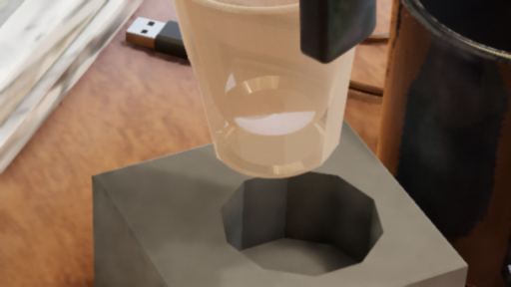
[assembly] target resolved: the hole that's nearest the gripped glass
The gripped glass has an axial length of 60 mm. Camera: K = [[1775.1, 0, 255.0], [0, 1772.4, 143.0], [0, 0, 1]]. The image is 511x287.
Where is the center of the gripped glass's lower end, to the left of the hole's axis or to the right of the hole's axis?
left
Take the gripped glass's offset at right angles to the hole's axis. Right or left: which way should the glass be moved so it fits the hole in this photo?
right
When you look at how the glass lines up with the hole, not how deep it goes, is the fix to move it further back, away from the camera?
Yes
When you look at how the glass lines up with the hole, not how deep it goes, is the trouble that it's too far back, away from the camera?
No
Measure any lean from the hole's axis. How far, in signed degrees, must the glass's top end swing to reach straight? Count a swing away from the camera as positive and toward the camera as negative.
-3°
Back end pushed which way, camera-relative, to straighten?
Toward the camera.
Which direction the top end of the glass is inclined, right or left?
It is inclined to the left.
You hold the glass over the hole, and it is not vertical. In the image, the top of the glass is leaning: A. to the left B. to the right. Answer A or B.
A
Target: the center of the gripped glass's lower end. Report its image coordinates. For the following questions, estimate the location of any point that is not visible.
(275, 143)
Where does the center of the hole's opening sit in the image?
(301, 220)
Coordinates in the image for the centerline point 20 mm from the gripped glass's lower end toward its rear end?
(272, 83)
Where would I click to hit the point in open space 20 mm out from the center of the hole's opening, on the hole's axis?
(305, 167)
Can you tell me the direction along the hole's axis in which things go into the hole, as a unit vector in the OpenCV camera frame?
[-0.04, 0.78, 0.62]
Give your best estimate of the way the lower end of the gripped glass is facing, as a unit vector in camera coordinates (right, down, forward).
[0.04, 0.81, 0.58]
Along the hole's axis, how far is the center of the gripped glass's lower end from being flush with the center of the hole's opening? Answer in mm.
28.7 mm
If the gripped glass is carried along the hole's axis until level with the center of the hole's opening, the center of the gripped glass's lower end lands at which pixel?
(270, 220)
